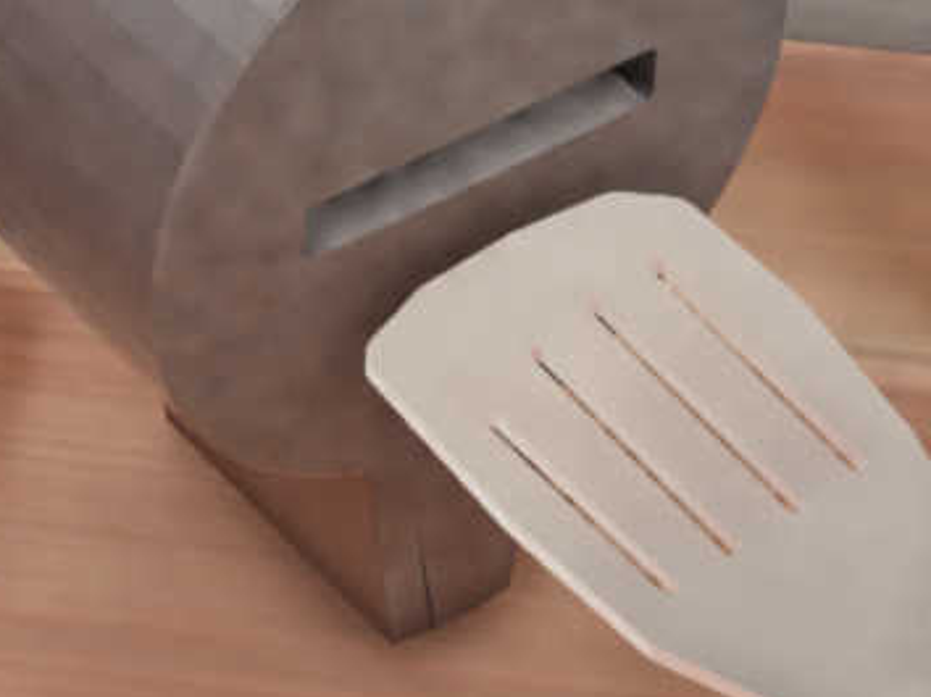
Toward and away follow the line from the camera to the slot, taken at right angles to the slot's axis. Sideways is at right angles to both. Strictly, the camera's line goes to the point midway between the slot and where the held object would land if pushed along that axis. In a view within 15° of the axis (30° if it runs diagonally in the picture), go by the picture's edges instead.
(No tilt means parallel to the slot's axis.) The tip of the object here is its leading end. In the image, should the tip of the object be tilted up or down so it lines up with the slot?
down

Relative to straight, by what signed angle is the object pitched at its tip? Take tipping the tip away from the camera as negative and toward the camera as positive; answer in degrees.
+3°

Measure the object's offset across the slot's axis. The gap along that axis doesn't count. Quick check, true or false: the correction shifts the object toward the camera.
True

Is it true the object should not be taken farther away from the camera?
Yes

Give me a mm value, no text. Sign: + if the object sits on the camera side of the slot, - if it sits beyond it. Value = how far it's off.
-4

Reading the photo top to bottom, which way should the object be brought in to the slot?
Toward the top

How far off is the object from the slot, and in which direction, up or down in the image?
6 mm down

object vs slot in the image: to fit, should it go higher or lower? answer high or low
high

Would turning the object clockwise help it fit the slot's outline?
Yes.

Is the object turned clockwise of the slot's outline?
No.
